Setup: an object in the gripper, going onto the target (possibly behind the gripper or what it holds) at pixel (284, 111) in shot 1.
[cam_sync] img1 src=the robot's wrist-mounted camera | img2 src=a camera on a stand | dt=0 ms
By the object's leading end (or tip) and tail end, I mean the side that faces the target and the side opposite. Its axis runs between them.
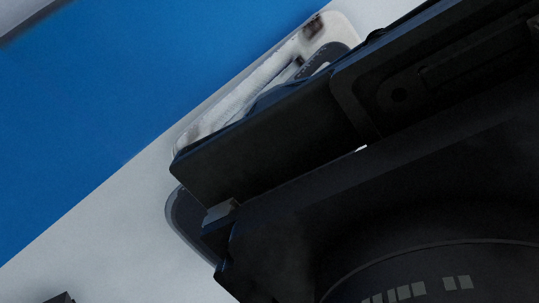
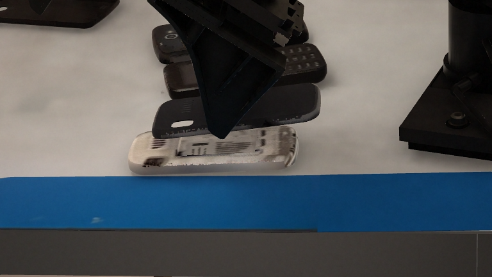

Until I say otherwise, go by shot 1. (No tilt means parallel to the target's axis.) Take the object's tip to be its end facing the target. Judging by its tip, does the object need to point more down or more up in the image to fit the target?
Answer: up

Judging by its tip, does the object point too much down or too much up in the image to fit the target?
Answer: down

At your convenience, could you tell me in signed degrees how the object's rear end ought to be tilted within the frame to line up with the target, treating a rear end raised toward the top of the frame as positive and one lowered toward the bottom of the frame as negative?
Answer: -4.2°

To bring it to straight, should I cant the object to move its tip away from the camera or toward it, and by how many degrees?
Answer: Tip away from the camera, 2.6°

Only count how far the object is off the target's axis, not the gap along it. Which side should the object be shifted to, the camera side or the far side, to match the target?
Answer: The far side, 1.1 mm.

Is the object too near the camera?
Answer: Yes

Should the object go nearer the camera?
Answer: No

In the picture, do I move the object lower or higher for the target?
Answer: Move it higher in the picture.

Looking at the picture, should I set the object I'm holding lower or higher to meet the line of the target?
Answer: higher

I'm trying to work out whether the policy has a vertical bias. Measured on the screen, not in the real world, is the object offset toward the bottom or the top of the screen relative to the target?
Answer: Bottom
